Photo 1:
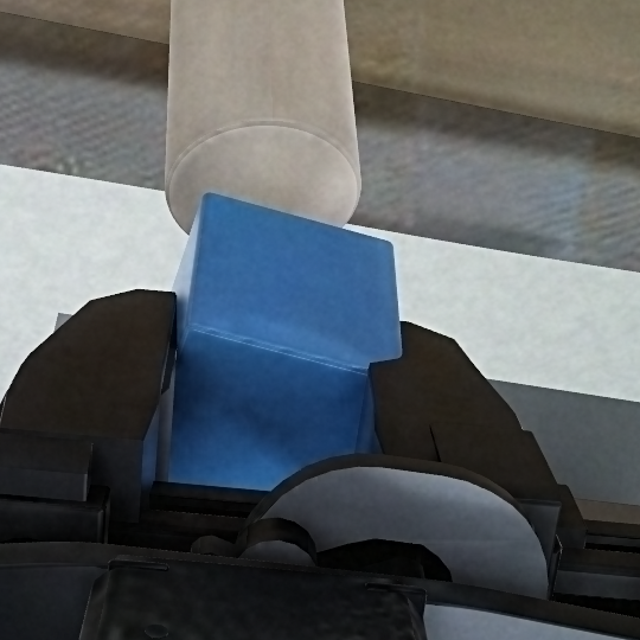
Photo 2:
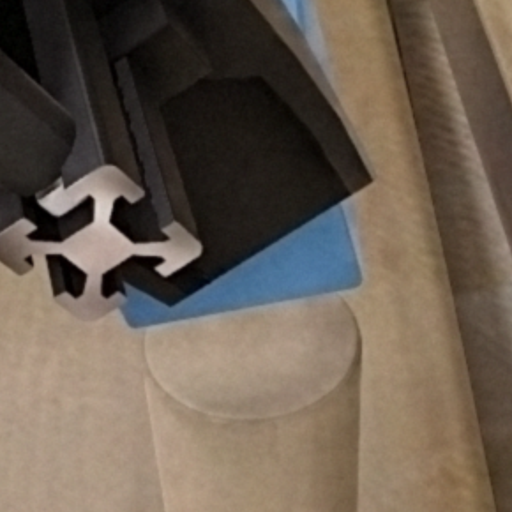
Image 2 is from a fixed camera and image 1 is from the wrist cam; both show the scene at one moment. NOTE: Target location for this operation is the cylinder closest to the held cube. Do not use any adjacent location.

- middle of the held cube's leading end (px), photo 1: (269, 295)
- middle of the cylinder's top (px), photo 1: (262, 196)
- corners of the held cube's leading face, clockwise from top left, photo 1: (204, 188), (395, 240), (328, 391), (152, 346)
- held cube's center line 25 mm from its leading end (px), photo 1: (263, 412)
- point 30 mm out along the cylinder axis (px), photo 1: (267, 354)
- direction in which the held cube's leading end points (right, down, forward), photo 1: [0.08, -0.60, 0.79]
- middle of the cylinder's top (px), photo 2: (250, 336)
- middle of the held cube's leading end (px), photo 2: (241, 223)
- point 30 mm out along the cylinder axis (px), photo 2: (239, 158)
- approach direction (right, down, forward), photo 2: [0.01, 0.68, 0.73]
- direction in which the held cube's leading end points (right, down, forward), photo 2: [0.21, 0.56, 0.80]
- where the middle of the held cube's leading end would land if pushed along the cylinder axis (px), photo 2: (249, 334)
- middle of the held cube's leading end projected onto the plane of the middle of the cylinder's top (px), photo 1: (266, 196)
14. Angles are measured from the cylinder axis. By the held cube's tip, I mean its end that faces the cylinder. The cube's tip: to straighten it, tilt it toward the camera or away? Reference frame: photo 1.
Toward, by 13.6°.
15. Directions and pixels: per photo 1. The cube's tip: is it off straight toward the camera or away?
Away, by 13.6°.
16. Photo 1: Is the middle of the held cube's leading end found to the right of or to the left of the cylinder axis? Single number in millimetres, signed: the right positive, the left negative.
0.5
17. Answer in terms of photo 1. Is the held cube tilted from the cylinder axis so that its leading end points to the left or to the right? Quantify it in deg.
right, 2.8 degrees
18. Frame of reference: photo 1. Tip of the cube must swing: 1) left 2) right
1
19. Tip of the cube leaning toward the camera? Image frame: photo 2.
No
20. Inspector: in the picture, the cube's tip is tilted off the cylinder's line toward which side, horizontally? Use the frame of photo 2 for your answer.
Right
